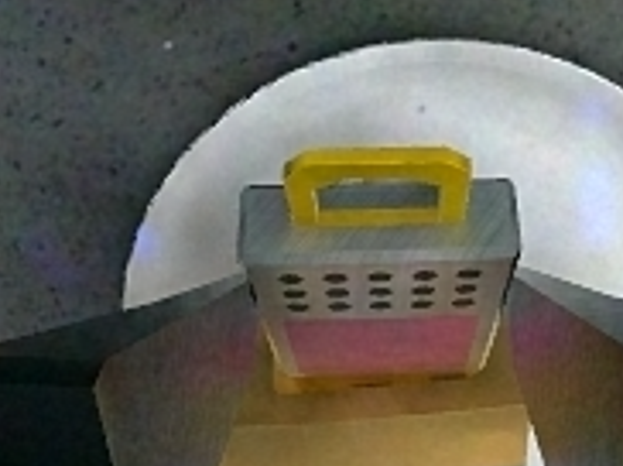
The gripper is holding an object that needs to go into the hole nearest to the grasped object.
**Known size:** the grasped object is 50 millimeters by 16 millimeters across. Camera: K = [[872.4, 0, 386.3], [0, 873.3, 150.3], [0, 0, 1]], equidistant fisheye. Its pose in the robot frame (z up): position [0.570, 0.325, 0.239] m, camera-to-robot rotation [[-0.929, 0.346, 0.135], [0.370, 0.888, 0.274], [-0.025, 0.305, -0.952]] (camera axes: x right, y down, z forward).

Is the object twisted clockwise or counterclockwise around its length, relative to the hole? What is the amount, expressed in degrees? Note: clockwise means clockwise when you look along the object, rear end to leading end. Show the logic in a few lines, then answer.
Across its leading end, its midline runs from x=281, y=348 to x=481, y=342
Matched to the hole, that would run from x=281, y=350 to x=481, y=340
So it's rolled about 1° clockwise
Answer: 1 degree clockwise
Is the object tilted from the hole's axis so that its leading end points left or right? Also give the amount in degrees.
4 degrees left
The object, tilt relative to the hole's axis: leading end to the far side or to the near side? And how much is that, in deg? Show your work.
Leading end at x=381, y=346
50 mm back along its center line: x=379, y=263
If it were straight, that would be at x=352, y=236
The difference has a component of 31.5 px to the near side
At about 4.24 px/mm, that's 31.5 / 4.24 = 7.4 mm
Its rear end leans asin(7.4 / 50) = 9° that way, so its leading end points to the far side
Answer: 9 degrees to the far side
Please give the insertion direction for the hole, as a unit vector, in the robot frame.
[0.22, 0.81, -0.55]
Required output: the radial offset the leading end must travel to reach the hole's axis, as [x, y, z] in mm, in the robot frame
[2.8, -0.8, 0.0]
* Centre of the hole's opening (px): x=372, y=355
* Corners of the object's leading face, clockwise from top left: x=282, y=318, x=479, y=312, x=484, y=372, x=281, y=378
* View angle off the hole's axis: 26 degrees
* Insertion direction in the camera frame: [0.11, 0.62, 0.77]
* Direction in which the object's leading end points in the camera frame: [0.00, 0.52, 0.85]
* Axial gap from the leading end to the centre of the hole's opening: 4.9 mm
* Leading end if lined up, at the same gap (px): x=370, y=346
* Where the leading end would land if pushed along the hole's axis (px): x=384, y=354
